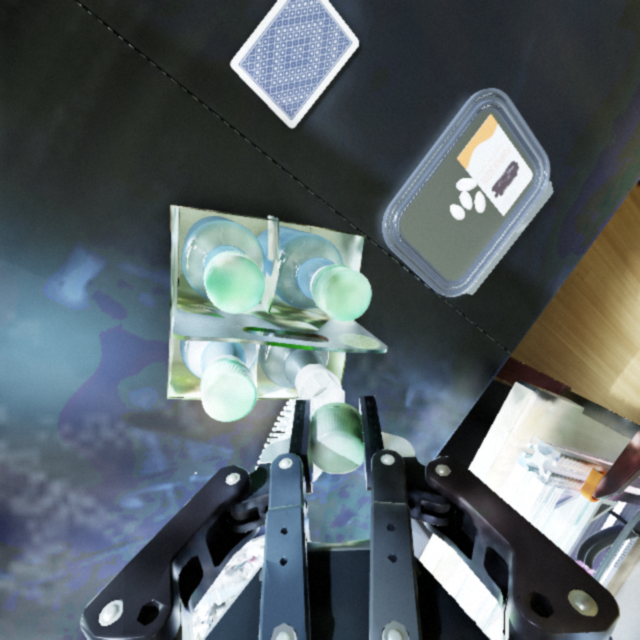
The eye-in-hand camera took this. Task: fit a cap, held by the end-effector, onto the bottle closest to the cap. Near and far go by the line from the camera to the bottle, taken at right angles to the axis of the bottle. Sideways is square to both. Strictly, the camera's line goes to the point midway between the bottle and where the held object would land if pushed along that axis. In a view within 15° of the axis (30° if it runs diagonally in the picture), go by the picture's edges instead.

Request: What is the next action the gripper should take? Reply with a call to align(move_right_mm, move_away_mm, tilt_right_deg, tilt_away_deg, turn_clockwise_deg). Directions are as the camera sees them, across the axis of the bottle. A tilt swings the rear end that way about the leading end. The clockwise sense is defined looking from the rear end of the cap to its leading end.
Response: align(1.7, -2.1, 21, 2, 0)

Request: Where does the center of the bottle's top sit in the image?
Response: (327, 401)

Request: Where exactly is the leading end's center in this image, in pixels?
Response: (336, 422)

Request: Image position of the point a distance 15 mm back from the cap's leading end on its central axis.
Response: (337, 445)

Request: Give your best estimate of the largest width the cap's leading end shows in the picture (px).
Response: 52

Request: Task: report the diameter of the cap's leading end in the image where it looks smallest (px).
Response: 40

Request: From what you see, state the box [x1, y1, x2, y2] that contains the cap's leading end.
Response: [310, 401, 363, 442]

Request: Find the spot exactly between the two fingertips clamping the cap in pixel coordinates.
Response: (336, 413)

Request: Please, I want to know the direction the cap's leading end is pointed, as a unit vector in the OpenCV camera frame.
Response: [0.03, -0.44, 0.90]

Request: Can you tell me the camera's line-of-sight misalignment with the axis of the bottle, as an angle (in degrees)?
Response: 35

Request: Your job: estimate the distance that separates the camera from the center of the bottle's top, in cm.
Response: 19.7 cm

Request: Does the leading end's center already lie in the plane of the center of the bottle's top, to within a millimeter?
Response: No

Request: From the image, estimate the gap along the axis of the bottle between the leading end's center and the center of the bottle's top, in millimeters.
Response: 16.0

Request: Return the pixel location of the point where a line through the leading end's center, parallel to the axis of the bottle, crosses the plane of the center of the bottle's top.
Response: (326, 406)

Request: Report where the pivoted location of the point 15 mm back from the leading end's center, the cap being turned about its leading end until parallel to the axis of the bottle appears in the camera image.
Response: (348, 440)
